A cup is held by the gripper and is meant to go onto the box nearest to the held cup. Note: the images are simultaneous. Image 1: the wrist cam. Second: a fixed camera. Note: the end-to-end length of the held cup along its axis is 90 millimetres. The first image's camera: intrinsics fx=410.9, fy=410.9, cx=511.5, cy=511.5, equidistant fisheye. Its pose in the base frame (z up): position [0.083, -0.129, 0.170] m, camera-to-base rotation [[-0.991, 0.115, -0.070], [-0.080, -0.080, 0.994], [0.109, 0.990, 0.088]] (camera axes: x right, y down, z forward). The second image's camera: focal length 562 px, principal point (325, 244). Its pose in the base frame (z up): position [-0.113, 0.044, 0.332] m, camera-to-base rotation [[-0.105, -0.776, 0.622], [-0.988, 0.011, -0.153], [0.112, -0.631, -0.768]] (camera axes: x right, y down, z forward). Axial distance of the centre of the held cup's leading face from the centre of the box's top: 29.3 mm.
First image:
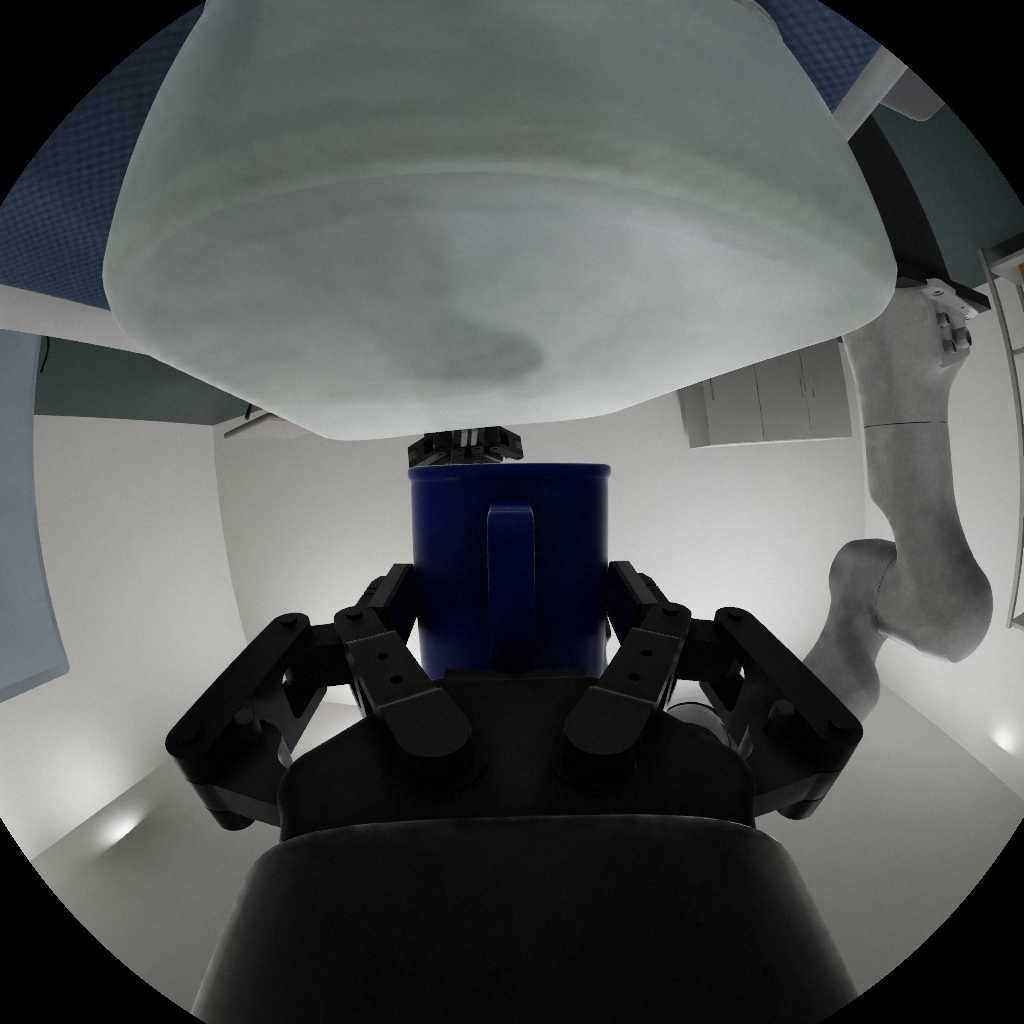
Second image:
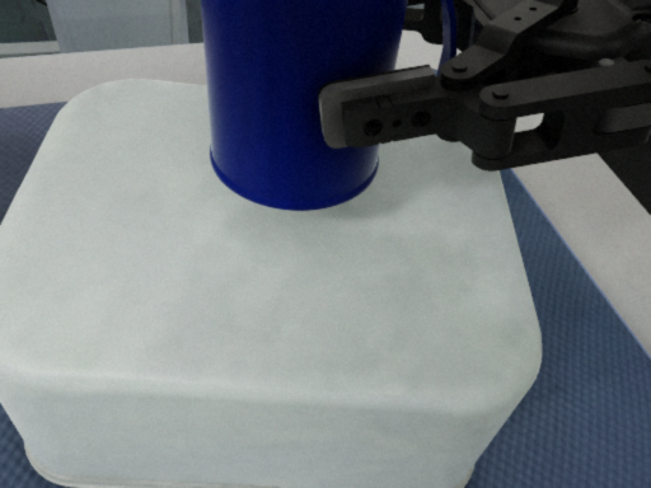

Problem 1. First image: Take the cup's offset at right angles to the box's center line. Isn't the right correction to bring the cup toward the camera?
No

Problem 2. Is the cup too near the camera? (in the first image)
Yes

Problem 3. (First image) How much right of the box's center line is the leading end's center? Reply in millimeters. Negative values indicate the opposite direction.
-1

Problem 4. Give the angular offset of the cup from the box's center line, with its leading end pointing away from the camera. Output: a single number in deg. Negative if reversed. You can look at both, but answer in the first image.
0

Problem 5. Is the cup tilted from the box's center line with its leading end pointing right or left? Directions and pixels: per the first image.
right

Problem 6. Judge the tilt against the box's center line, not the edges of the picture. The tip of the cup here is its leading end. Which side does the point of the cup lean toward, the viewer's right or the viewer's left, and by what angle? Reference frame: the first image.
The viewer's right, 5°
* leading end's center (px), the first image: (509, 465)
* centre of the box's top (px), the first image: (504, 390)
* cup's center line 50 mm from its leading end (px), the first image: (511, 598)
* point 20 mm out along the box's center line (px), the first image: (509, 441)
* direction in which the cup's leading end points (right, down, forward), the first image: [-0.01, -1.00, -0.10]
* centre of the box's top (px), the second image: (275, 205)
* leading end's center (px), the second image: (295, 156)
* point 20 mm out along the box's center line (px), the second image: (277, 174)
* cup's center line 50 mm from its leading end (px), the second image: (301, 47)
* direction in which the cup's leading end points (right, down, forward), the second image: [-0.09, 0.70, 0.71]
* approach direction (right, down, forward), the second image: [-0.11, 0.63, 0.77]
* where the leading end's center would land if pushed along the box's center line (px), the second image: (290, 202)
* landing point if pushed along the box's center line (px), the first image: (500, 386)
